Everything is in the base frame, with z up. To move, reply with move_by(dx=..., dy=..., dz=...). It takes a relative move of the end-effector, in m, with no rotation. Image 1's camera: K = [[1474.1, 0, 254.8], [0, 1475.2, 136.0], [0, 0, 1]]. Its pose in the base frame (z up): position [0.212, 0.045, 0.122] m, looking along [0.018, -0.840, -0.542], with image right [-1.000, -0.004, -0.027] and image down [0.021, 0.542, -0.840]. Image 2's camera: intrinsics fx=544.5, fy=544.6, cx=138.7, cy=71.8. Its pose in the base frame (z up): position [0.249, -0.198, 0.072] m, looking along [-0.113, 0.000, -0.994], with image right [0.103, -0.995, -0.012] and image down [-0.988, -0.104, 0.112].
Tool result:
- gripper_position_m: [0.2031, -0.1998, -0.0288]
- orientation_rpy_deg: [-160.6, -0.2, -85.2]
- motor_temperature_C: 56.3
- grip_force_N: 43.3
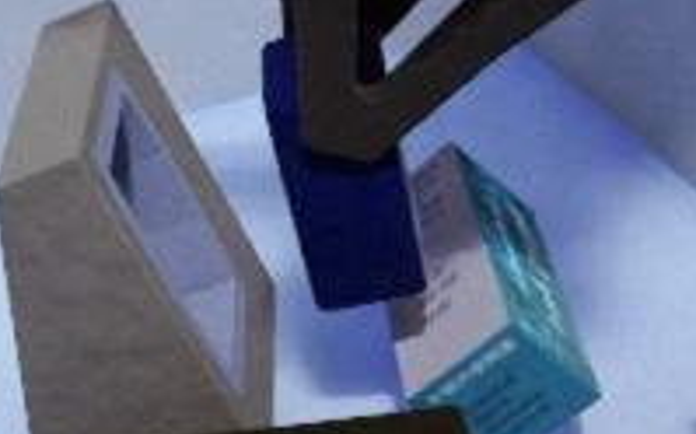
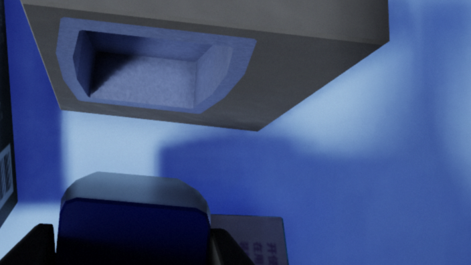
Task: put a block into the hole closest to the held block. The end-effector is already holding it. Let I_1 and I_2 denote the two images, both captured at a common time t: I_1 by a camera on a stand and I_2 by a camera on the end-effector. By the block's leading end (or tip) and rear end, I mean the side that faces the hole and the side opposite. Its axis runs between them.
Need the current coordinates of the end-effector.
[0.2031, -0.1998, -0.0288]

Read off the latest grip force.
43.3 N
